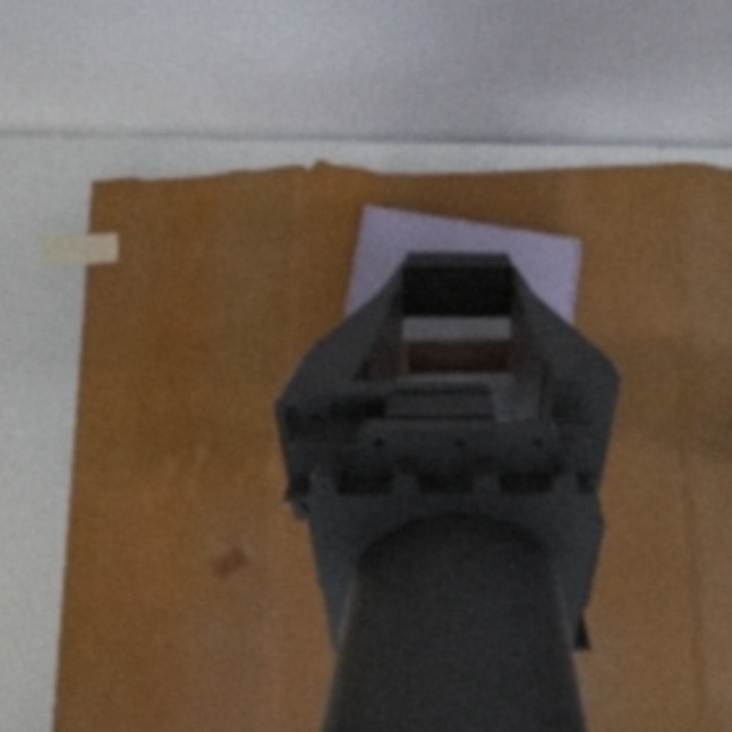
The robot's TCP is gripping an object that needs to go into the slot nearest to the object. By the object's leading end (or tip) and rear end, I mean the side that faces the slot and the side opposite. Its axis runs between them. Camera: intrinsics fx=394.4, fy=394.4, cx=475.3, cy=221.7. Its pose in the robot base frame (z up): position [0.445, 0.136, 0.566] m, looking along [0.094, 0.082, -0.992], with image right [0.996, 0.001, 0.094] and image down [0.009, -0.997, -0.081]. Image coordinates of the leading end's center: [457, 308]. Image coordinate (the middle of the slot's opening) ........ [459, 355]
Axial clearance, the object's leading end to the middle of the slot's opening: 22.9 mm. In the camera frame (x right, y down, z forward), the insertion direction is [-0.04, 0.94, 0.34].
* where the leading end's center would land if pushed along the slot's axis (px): [456, 348]
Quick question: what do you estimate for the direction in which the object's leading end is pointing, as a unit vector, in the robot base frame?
[0.00, -0.93, -0.38]
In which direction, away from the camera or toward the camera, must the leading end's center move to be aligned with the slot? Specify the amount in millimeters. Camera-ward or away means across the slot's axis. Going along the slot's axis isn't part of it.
toward, 5.6 mm
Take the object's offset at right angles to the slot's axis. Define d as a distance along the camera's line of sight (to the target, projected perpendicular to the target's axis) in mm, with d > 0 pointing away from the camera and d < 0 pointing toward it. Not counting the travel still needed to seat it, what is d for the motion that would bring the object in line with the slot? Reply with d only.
-5.6
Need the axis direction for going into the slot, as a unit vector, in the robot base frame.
[0.00, -0.91, -0.41]
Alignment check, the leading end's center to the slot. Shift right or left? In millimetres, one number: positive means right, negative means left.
1.9
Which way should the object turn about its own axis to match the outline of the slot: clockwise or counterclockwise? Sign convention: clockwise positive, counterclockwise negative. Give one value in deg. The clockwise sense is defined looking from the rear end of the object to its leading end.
-1.9
